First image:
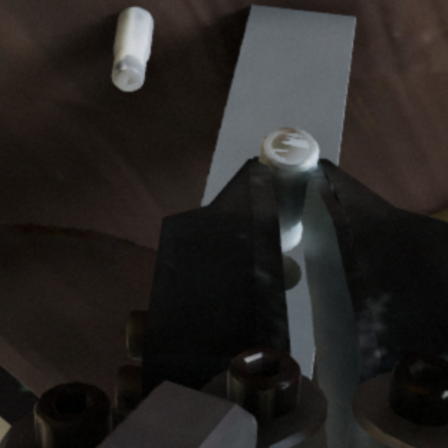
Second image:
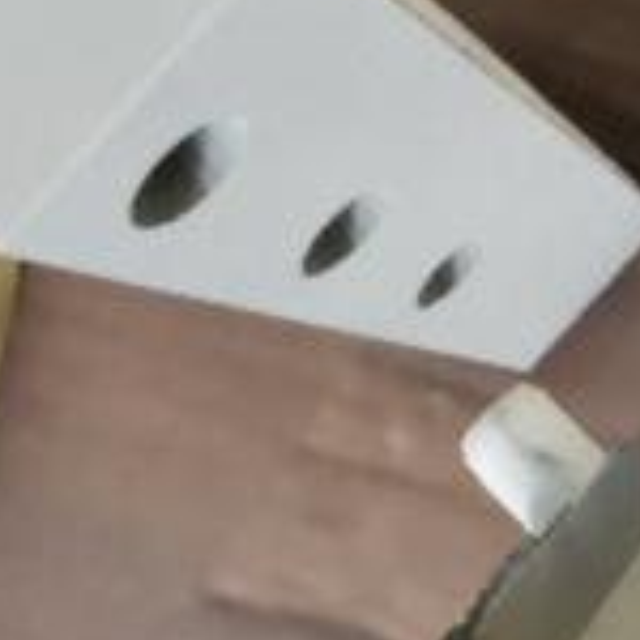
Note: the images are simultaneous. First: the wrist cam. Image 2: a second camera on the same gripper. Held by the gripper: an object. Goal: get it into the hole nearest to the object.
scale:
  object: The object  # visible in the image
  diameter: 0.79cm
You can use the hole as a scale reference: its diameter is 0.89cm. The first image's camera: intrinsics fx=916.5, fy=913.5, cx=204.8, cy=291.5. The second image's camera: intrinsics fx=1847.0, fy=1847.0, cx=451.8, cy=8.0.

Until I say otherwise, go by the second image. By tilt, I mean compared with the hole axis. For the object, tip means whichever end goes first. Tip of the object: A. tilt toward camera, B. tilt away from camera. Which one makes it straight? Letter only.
A

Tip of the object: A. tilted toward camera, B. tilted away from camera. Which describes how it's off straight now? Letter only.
B

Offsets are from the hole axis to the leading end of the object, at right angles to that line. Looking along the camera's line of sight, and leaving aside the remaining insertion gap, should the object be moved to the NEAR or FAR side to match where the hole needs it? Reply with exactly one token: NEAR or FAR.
FAR

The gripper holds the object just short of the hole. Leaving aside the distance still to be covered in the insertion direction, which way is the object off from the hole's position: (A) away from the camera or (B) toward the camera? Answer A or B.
B

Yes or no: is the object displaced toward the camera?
Yes

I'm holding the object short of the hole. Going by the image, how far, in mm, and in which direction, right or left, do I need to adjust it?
1.7 mm, right

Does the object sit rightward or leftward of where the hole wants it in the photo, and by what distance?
Leftward, 1.7 mm
